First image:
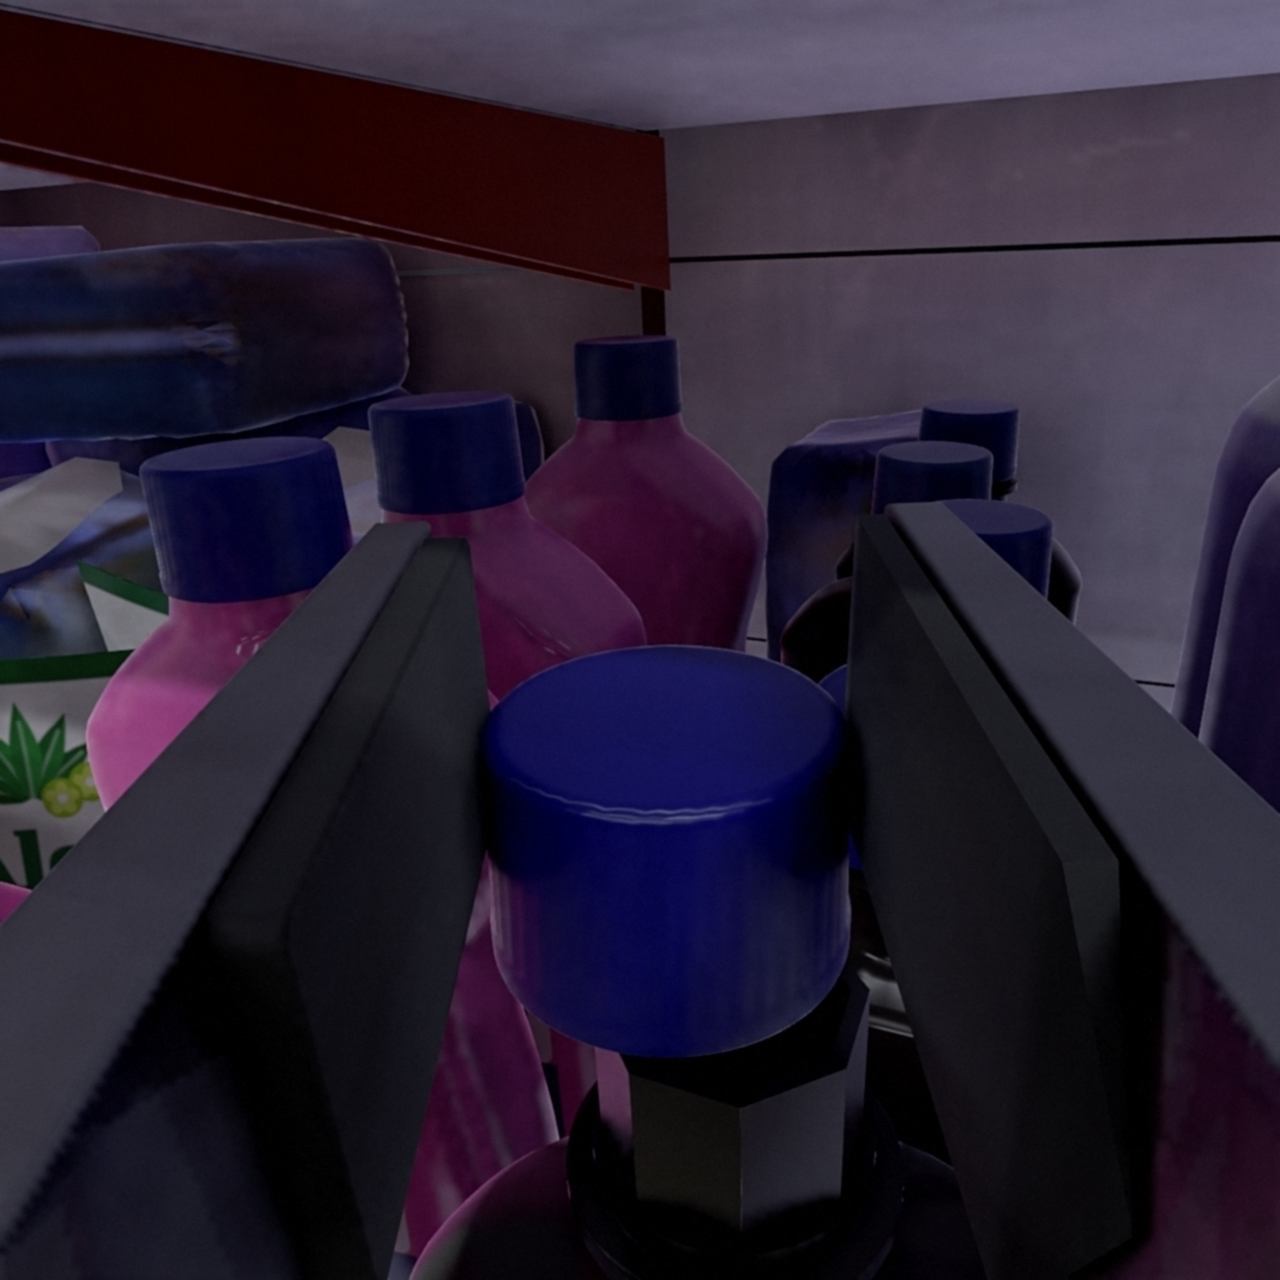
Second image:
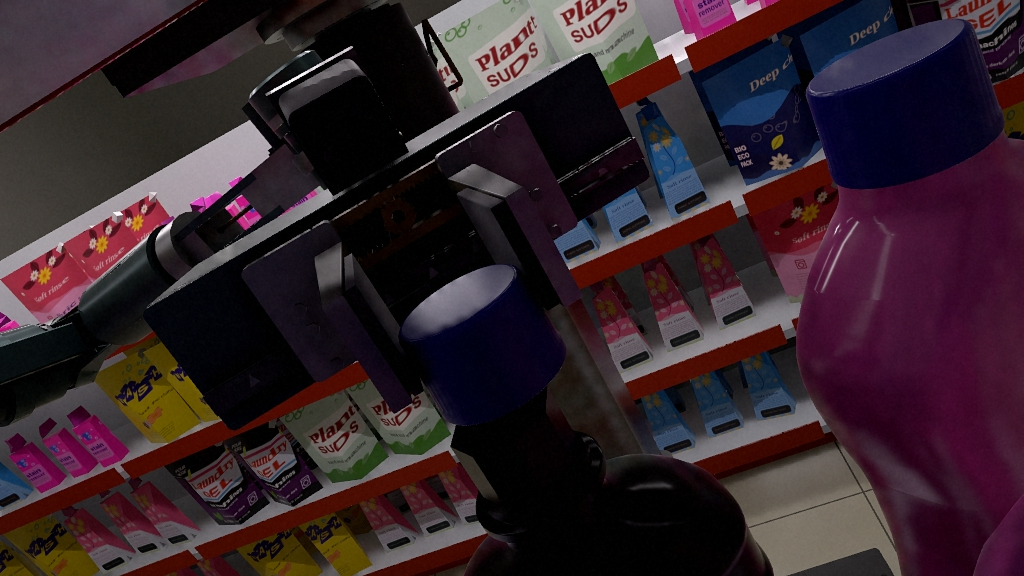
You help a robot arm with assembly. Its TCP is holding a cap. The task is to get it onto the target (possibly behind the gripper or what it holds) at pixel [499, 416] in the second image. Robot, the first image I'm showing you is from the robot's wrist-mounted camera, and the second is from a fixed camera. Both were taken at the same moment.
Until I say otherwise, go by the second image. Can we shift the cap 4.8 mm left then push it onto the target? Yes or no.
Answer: Yes. It's already straight, so go ahead.

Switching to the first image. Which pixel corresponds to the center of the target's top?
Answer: (730, 991)

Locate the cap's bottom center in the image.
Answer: (670, 921)

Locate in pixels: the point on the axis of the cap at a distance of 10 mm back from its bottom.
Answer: (666, 817)

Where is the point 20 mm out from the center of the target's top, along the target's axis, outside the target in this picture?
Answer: (727, 784)

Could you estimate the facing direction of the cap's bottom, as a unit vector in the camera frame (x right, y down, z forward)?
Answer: [0.04, 0.92, 0.40]

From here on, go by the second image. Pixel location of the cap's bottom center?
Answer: (503, 377)

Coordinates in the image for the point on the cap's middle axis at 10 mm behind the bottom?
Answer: (479, 337)

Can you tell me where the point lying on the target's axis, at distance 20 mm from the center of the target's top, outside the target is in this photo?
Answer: (451, 338)

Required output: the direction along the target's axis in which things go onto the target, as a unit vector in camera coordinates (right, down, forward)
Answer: [0.46, 0.82, 0.35]

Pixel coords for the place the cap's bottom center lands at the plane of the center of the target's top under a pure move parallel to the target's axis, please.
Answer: (519, 404)

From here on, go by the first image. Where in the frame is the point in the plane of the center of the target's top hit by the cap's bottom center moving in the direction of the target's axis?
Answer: (673, 990)
